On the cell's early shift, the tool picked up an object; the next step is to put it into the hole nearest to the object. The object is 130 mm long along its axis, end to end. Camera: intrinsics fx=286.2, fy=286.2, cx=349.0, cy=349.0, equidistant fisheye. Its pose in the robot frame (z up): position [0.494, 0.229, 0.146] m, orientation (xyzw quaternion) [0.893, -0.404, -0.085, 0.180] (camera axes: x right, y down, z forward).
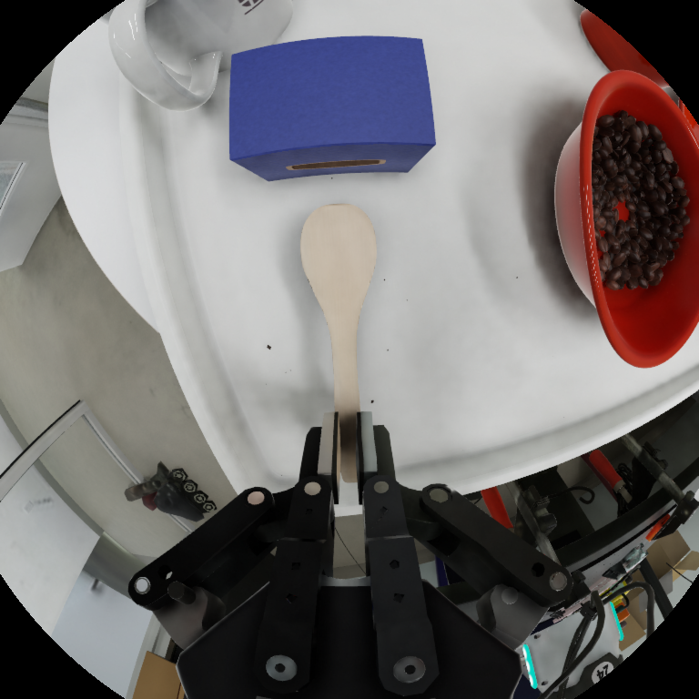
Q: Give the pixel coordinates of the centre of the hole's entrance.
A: (335,164)
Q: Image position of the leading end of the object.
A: (336,203)
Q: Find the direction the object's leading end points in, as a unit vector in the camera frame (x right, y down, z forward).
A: [-0.05, -0.96, -0.27]
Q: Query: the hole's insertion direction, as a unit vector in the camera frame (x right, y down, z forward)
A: [-0.05, -0.92, -0.39]
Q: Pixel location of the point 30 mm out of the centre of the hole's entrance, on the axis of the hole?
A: (340,233)
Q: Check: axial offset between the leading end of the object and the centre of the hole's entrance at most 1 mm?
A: No
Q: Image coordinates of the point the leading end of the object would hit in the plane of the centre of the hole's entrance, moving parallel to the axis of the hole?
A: (334,161)
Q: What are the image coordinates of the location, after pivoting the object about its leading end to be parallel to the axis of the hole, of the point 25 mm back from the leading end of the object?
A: (340,265)
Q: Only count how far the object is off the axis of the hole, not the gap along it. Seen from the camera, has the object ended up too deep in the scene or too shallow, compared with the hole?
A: Too shallow
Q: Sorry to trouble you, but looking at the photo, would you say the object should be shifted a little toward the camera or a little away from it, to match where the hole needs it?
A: away
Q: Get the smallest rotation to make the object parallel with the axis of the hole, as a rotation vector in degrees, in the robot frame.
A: [5, -5, 0]
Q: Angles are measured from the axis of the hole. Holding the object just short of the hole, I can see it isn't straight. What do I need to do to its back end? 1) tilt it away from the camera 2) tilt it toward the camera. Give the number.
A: 1
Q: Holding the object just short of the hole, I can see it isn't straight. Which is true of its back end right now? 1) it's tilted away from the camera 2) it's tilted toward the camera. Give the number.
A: 2
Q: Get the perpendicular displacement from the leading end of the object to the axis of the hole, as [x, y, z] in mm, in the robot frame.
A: [0.4, -0.4, -4.6]
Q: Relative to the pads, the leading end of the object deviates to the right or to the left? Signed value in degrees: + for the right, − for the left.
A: -1
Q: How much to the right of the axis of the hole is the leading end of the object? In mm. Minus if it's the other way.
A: -1
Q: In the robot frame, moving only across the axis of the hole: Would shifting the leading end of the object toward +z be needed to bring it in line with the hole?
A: No
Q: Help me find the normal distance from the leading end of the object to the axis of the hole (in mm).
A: 5
